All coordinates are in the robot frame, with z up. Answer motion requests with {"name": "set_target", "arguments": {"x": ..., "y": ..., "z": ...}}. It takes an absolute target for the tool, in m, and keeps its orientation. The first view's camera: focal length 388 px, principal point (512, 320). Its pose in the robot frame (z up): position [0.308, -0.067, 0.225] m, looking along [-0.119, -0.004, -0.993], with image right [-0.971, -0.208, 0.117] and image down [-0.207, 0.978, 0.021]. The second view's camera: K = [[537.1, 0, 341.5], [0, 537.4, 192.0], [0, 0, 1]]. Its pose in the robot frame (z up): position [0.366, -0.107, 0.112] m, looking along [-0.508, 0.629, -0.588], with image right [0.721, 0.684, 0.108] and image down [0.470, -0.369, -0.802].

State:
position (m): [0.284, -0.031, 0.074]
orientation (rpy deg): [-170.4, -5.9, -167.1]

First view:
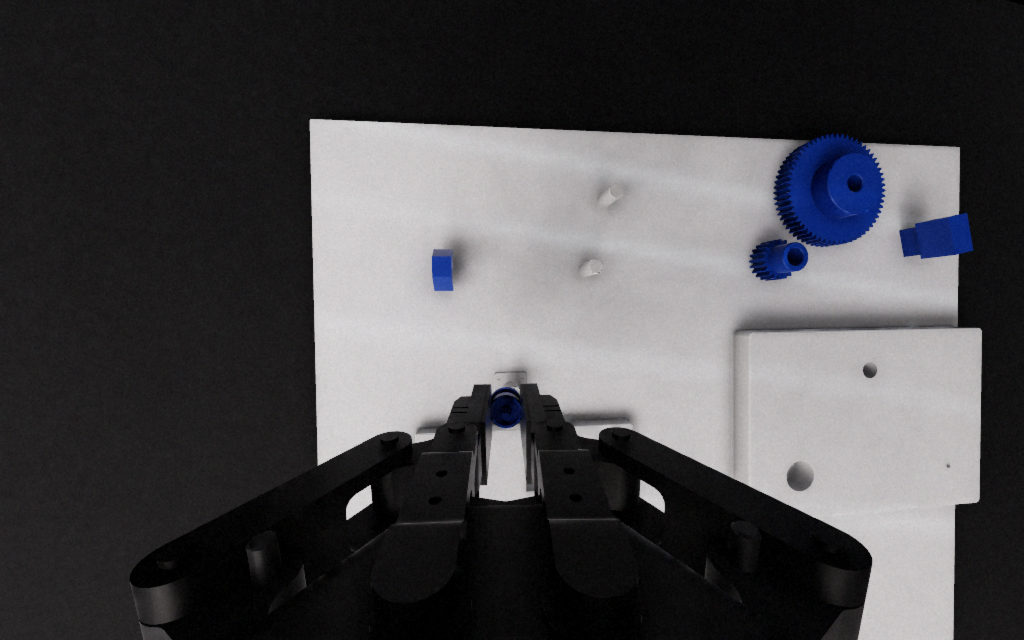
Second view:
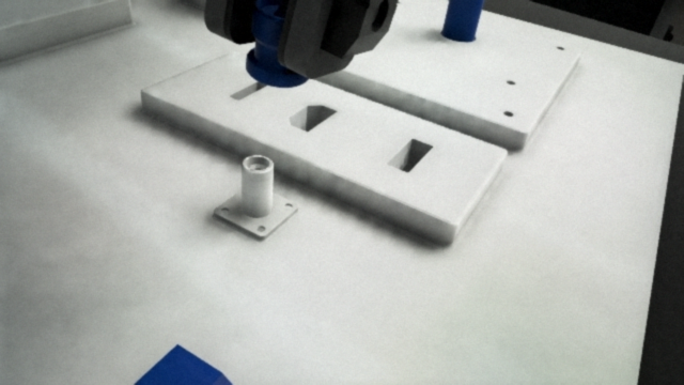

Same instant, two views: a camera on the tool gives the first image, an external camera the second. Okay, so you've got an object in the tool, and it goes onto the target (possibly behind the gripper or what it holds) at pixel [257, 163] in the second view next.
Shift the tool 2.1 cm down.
{"name": "set_target", "arguments": {"x": 0.284, "y": -0.031, "z": 0.053}}
